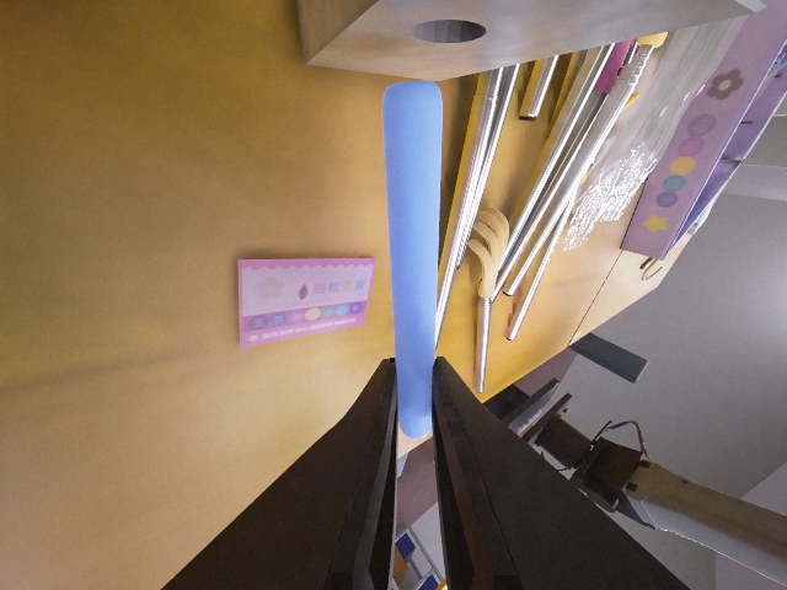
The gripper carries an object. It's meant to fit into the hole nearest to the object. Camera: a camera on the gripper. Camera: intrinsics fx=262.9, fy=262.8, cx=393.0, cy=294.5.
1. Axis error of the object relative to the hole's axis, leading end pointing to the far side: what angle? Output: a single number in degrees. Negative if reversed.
+4
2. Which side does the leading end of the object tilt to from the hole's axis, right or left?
left
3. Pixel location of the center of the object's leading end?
(411, 87)
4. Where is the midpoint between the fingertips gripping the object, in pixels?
(413, 371)
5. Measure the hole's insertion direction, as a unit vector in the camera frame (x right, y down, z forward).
[0.03, -0.85, -0.53]
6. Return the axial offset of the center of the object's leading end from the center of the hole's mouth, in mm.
8
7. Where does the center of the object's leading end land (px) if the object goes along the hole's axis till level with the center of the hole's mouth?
(414, 35)
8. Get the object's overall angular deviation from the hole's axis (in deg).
6
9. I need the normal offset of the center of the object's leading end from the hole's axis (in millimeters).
6
